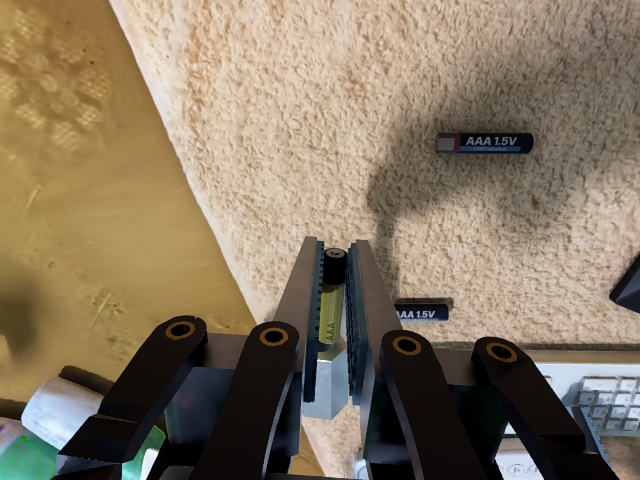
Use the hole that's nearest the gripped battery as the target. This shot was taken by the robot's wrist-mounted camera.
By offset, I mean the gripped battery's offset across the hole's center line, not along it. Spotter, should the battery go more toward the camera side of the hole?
Yes
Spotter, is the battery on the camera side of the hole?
No
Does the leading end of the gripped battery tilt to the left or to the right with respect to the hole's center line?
Left
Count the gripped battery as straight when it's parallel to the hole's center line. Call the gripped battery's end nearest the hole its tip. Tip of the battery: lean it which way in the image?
Right
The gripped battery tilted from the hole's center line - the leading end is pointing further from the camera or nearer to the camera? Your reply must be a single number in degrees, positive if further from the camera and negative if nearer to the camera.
+6
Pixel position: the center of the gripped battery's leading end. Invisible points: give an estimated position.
(328, 336)
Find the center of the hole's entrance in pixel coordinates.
(320, 343)
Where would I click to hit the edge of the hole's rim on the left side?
(307, 343)
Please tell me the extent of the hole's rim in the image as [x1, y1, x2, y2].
[307, 335, 333, 352]
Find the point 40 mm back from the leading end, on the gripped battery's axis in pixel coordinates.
(334, 259)
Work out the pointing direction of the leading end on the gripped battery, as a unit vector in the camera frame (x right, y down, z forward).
[-0.06, 0.89, 0.46]
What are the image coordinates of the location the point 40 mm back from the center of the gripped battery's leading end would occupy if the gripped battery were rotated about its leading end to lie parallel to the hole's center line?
(327, 254)
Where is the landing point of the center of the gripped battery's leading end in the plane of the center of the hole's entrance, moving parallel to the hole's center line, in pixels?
(328, 341)
